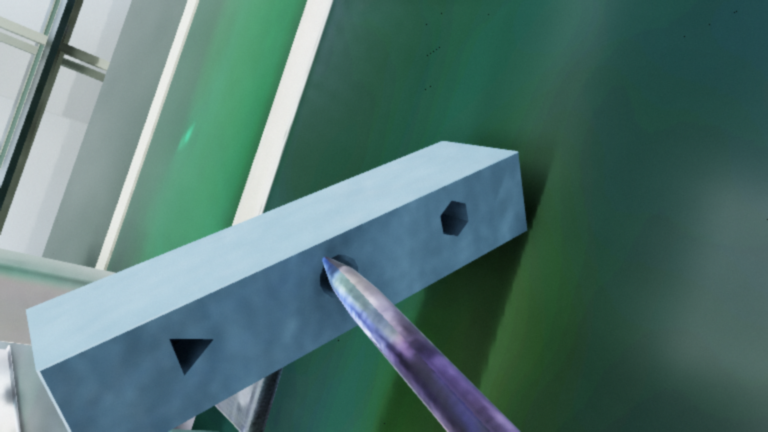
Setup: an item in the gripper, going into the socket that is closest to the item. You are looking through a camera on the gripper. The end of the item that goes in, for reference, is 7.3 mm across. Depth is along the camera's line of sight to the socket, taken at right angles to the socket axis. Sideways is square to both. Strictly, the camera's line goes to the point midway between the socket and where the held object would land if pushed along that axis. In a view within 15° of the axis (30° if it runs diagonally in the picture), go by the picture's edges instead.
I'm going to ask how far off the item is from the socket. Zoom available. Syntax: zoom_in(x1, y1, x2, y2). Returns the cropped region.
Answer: zoom_in(260, 140, 440, 320)
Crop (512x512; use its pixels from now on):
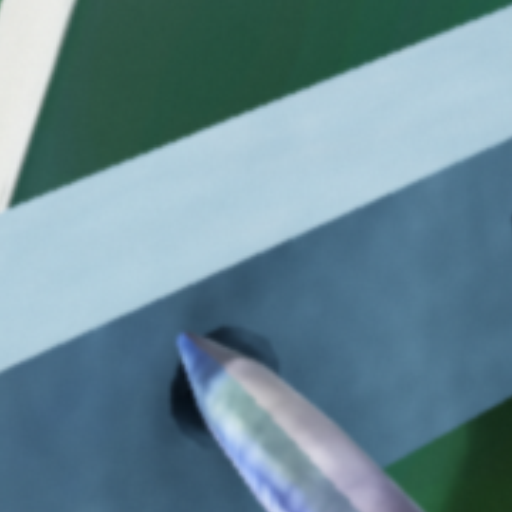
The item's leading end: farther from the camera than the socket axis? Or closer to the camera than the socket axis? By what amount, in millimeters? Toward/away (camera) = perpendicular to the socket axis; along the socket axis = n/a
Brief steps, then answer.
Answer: Leading end at (186, 340), socket at (226, 387)
Gap along the axis ≈ 2.4 mm
Pushed straight in, it lands at (174, 333)
Its miss has a component of 71.6 px closer to the camera
Scale that way ≈ 8.68 px/mm
Offset = 71.6 / 8.68 = 8.2 mm
Answer: 8.2 mm closer
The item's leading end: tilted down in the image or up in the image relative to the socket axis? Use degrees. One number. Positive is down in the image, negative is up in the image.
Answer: -10
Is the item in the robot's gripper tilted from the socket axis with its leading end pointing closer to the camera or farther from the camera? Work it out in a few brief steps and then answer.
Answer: If it were straight, the item would be seen about 33° from end-on
It's seen about 32° from end-on
Its rear end leans 33 - 32 = 1° closer to the camera, so its leading end points farther from the camera
Answer: Farther
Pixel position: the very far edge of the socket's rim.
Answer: (271, 412)
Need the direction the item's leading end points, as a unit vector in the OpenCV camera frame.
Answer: [-0.45, -0.33, 0.83]
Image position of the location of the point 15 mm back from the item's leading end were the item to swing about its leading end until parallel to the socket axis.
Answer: (271, 386)
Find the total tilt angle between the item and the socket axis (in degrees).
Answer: 10
